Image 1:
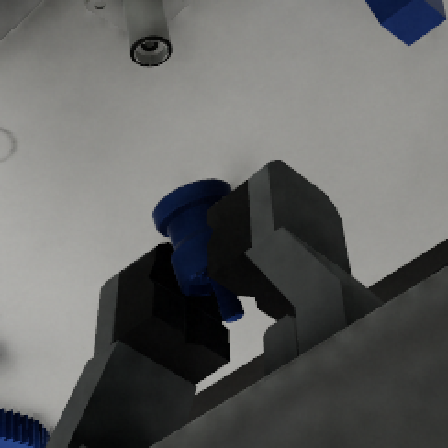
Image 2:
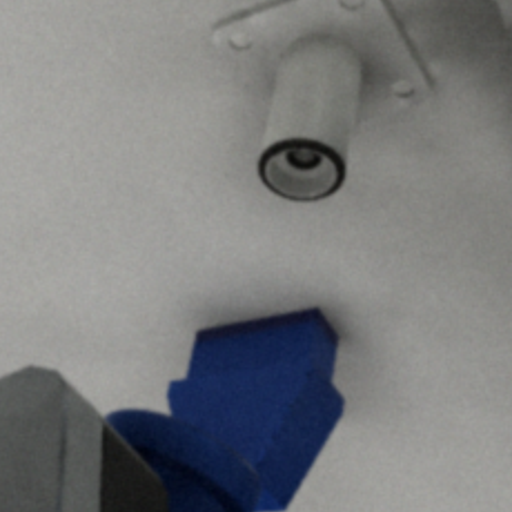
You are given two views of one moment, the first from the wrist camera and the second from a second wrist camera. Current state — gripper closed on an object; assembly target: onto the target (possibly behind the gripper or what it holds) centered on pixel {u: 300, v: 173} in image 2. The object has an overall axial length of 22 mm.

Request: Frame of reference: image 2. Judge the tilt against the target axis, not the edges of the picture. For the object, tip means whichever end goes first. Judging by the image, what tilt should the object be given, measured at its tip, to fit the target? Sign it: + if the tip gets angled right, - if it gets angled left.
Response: -12.1°
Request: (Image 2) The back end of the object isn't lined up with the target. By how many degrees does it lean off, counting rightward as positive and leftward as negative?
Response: -12.1°
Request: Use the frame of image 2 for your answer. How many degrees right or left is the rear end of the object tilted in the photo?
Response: 12.1° left.
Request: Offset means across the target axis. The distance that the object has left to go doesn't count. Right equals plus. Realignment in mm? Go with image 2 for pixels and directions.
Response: 5.3 mm
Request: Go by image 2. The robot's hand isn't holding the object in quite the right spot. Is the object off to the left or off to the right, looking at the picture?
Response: It's off to the left.
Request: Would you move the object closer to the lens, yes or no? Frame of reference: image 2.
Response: Yes
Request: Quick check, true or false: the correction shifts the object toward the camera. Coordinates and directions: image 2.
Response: True
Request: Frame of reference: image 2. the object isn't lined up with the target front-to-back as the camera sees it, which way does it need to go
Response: forward, toward the camera
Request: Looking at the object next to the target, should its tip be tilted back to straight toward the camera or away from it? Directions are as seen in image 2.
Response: Its tip should be tilted back away from the camera.
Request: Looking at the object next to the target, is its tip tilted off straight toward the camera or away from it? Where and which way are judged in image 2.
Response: Its tip is tilted off toward the camera.
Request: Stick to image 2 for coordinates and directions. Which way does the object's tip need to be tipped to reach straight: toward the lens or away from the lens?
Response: Away from the lens, by 9.1°.
